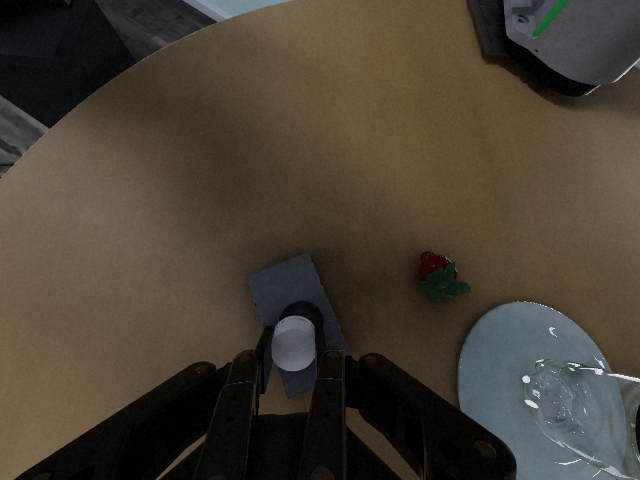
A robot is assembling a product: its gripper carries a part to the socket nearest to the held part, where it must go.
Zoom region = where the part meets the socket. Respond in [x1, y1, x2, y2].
[250, 280, 360, 390]
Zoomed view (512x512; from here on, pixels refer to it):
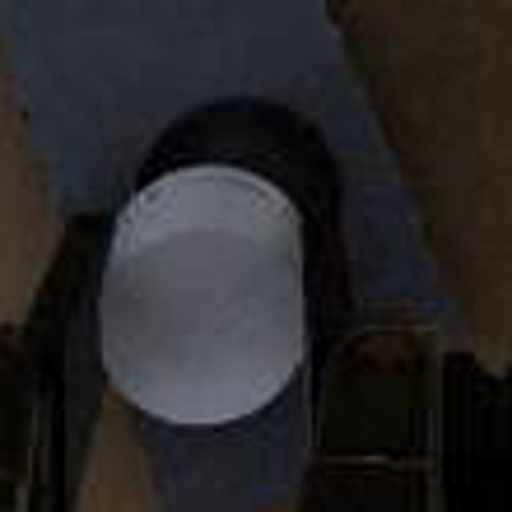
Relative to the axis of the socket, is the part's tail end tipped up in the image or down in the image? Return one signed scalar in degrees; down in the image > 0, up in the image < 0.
20.8
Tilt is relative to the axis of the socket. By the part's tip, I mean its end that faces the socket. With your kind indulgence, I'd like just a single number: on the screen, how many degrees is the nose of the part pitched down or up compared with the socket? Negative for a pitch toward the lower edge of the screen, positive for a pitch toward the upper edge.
+20.8°
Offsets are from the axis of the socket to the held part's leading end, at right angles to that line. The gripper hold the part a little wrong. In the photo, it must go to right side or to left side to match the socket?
Right side
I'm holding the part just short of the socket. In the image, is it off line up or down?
down
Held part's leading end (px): (209, 261)
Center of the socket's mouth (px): (240, 213)
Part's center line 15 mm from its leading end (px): (203, 320)
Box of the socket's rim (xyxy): [127, 97, 351, 337]
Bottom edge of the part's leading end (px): (209, 355)
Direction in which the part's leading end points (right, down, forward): [-0.05, -0.11, 0.99]
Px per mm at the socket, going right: 6.2
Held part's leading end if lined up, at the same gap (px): (241, 218)
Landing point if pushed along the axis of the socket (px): (210, 255)
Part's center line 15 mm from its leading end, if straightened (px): (209, 280)
